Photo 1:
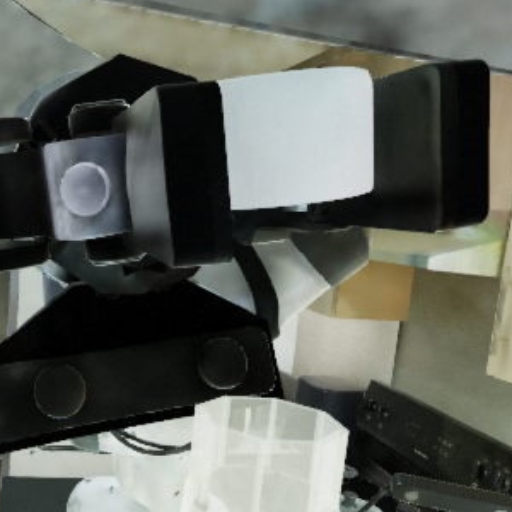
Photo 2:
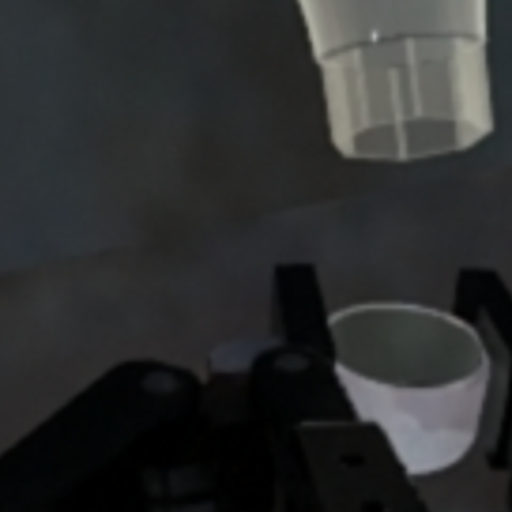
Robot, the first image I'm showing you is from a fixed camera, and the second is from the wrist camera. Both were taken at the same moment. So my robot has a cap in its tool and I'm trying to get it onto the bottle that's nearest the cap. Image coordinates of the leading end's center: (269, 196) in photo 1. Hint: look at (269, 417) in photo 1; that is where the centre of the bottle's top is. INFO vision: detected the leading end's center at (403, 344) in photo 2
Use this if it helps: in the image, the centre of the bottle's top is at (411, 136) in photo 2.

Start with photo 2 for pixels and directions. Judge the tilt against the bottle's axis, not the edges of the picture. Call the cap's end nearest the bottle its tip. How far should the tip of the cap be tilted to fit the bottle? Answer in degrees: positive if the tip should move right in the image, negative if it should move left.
-11.9°

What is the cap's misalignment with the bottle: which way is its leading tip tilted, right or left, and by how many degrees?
Right, 11.9 degrees

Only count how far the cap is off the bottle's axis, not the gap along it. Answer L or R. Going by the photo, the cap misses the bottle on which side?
L

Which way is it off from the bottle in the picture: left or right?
Left

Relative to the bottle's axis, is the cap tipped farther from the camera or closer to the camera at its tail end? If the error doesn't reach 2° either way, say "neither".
neither

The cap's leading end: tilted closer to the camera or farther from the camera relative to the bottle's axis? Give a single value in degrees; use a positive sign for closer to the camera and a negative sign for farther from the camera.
1.3
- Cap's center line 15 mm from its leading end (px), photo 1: (264, 95)
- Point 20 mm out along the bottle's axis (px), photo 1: (283, 299)
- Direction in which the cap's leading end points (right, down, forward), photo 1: [0.11, 0.96, 0.24]
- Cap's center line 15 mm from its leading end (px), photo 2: (392, 417)
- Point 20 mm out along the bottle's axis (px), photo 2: (424, 255)
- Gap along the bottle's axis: 35.9 mm
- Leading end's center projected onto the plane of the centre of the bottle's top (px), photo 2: (381, 139)
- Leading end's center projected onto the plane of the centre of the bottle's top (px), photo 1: (244, 418)

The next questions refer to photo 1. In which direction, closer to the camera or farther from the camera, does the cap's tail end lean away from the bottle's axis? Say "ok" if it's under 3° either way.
Closer

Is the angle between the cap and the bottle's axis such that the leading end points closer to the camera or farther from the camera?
Farther
